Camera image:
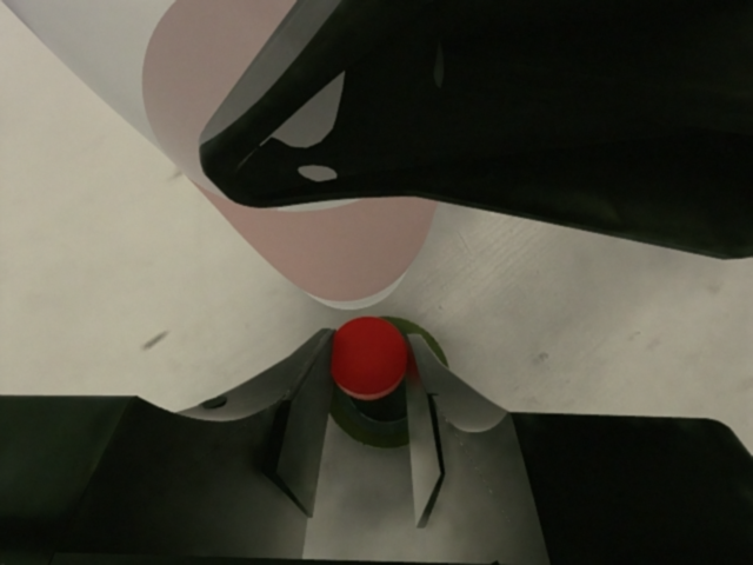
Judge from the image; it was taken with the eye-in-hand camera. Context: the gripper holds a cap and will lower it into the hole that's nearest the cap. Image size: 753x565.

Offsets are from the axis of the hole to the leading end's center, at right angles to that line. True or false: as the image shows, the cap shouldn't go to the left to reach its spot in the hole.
True
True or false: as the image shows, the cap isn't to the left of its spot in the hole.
False
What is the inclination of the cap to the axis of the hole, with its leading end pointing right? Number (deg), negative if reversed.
0
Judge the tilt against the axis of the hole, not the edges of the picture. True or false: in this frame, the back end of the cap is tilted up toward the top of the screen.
True
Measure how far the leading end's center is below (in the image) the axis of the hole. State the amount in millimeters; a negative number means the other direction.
-7.8
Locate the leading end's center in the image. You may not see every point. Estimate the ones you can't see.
x=368, y=360
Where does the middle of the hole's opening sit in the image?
x=386, y=379
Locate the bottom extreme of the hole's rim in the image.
x=386, y=423
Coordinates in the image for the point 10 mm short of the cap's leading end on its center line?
x=367, y=354
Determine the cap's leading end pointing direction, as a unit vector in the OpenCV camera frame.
[0.02, 0.43, 0.90]
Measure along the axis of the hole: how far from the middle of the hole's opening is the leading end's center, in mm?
Hard to tell when looking along the axis: roughly 0 to 8 mm. A side view would settle it.
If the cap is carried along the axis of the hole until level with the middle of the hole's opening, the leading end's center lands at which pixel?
x=368, y=360
